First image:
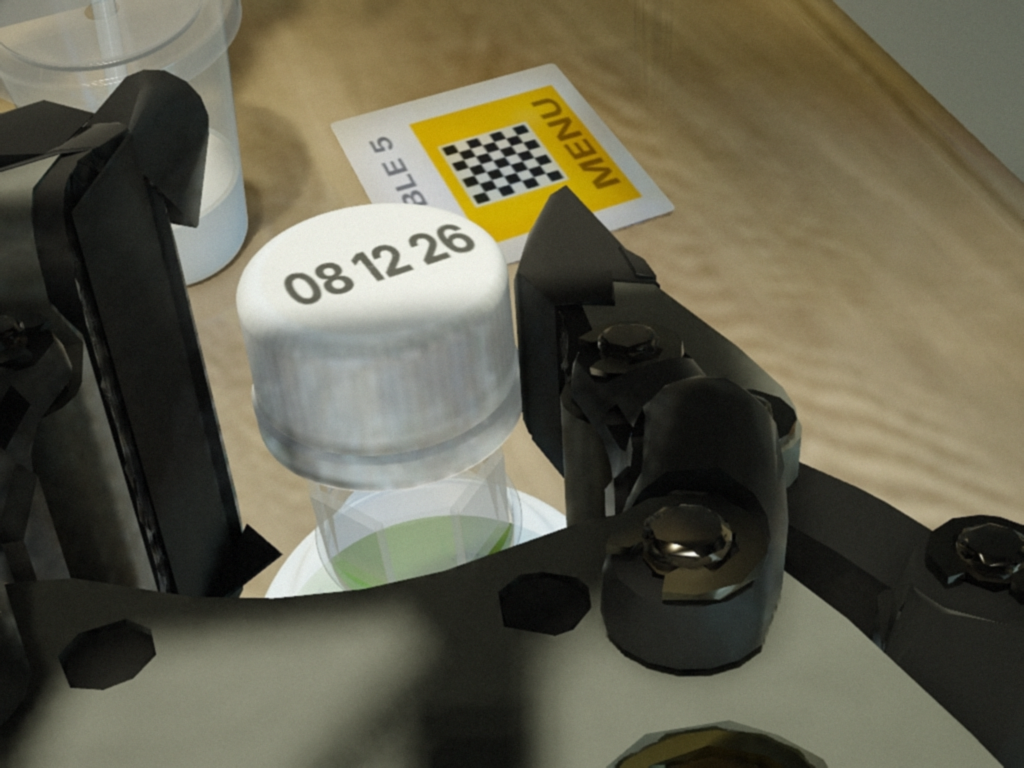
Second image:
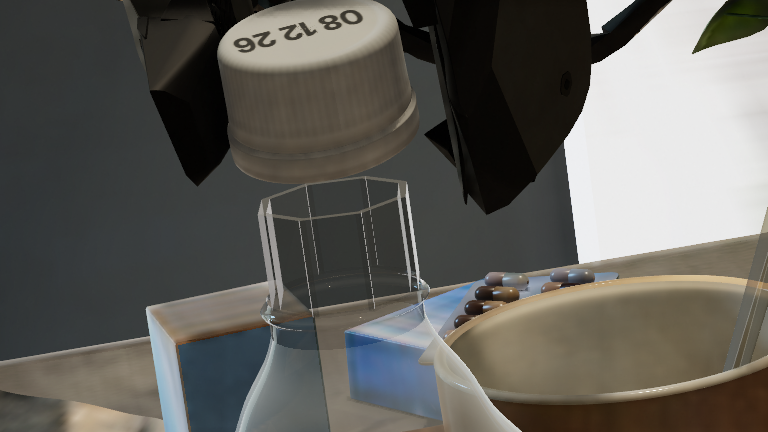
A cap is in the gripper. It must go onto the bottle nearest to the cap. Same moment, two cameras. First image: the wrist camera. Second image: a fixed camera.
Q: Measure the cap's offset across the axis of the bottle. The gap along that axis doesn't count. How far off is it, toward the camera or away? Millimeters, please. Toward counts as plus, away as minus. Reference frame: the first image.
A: +1.7 mm
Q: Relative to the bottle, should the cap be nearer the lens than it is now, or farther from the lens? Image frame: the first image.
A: Farther
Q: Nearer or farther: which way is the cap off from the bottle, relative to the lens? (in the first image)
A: Nearer
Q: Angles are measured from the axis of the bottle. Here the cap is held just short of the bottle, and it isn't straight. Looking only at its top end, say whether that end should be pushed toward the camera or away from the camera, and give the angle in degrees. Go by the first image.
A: Toward the camera, 11°
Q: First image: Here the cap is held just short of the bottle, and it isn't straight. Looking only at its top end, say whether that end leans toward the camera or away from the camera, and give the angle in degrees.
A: Away from the camera, 11°
